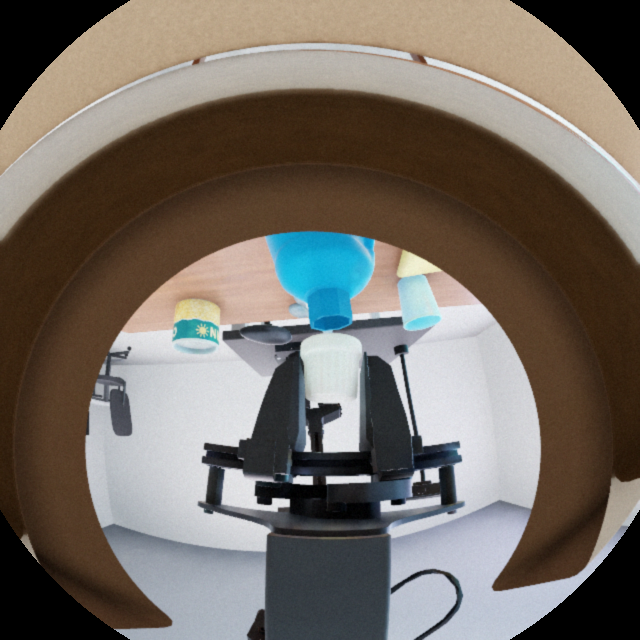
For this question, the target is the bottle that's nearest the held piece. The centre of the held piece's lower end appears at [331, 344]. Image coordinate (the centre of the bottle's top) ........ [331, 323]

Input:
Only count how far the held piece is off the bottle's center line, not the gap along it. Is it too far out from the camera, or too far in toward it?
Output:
Too far in toward the camera, 2.8 mm.

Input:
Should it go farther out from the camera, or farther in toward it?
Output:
Farther out from the camera, 2.8 mm.

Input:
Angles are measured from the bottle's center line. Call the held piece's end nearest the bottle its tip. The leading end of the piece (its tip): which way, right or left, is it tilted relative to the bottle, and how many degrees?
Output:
Right, 6°

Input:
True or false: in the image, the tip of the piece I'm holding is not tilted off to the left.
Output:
True

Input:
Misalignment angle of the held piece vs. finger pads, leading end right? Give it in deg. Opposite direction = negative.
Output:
0

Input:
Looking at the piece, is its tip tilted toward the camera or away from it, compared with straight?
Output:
away

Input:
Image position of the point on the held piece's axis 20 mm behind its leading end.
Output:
[331, 390]

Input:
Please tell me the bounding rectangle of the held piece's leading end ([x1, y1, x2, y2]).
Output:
[300, 332, 361, 354]

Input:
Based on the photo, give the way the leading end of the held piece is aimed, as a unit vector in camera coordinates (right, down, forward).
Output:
[0.01, -0.89, 0.46]

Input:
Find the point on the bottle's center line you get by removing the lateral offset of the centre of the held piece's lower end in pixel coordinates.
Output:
[334, 346]

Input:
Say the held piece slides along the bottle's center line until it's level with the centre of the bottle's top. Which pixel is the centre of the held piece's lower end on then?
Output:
[328, 321]

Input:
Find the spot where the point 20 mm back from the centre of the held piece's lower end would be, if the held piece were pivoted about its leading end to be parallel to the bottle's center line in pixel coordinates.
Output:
[336, 391]

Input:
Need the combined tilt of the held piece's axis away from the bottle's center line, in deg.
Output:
8 degrees
